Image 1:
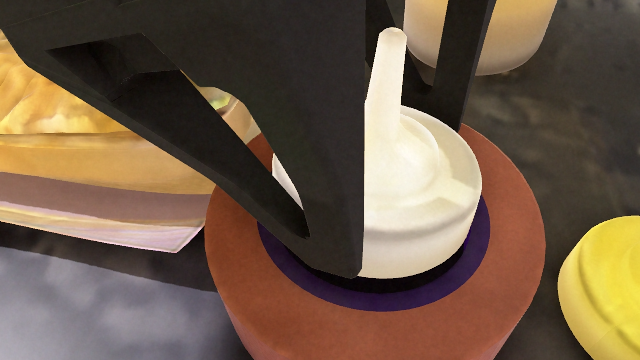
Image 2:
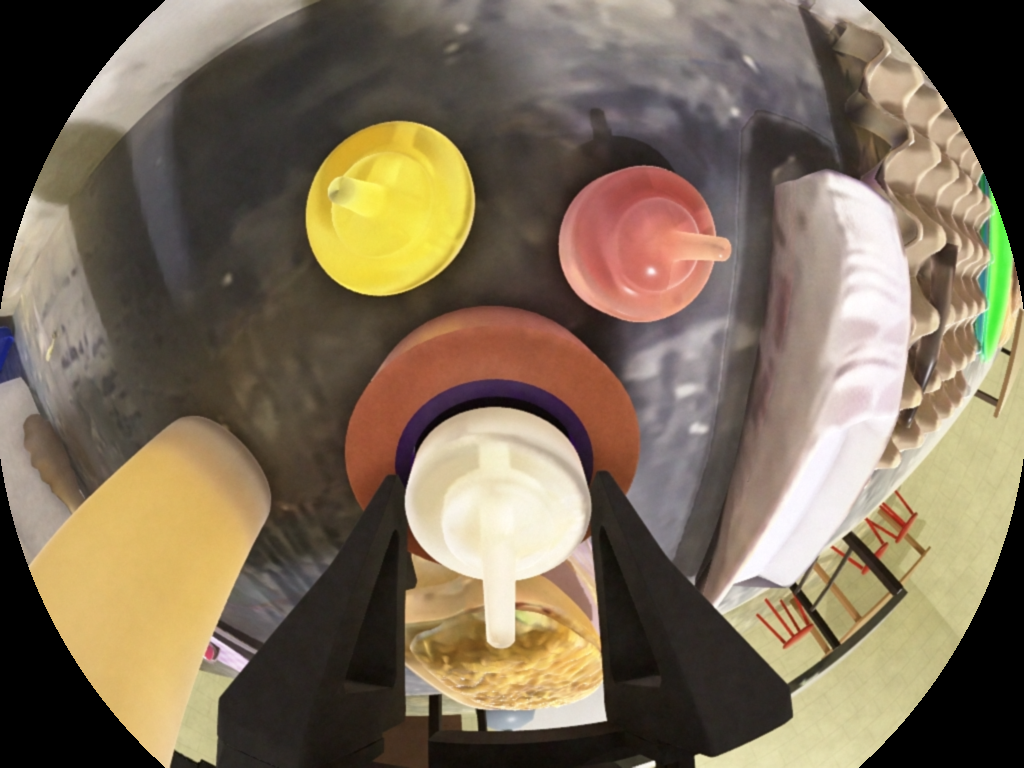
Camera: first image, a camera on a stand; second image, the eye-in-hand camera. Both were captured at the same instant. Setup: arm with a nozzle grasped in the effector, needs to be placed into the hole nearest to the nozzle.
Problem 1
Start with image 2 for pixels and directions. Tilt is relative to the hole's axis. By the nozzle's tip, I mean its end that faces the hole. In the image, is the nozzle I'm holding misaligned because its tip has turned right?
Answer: Yes
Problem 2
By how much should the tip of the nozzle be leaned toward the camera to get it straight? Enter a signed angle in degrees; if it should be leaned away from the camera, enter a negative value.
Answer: 1.6°
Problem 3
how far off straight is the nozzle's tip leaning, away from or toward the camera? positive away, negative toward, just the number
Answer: +1.6°
